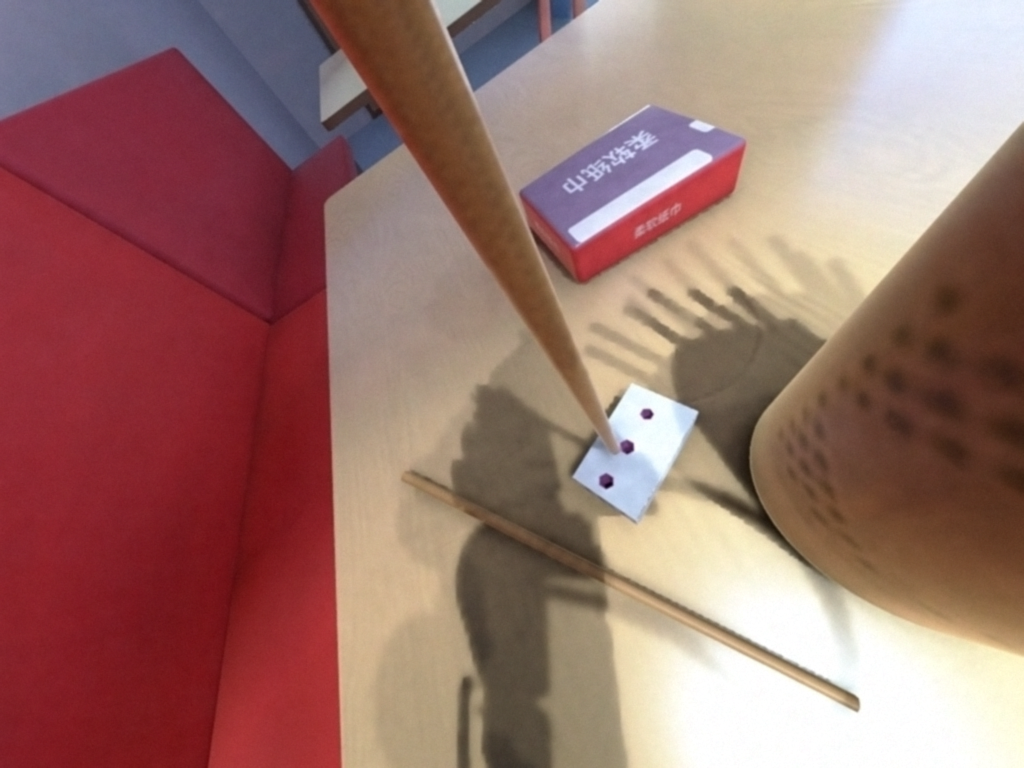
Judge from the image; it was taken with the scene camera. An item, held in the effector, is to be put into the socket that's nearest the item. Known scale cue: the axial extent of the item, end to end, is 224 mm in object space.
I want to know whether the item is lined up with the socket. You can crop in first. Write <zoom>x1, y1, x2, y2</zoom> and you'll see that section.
<zoom>560, 410, 660, 510</zoom>
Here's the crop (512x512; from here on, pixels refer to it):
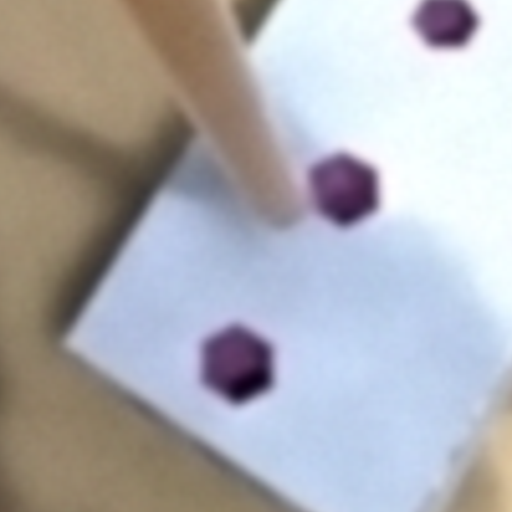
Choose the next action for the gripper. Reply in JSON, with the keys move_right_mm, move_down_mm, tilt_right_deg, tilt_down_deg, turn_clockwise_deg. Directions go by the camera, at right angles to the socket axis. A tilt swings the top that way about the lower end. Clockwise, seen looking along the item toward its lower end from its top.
{"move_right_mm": 5.1, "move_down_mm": -3.3, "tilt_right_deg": 2, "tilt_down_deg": -3, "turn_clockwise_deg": 0}
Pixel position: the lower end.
[280, 203]
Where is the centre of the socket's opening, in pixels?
[343, 188]
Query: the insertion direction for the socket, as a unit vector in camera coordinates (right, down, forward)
[0.37, 0.44, 0.82]
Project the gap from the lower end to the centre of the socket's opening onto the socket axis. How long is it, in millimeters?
9.5 mm
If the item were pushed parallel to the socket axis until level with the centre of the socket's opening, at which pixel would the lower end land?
[289, 231]
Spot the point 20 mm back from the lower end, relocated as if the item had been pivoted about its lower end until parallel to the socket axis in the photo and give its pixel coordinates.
[257, 132]
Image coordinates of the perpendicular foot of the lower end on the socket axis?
[337, 158]
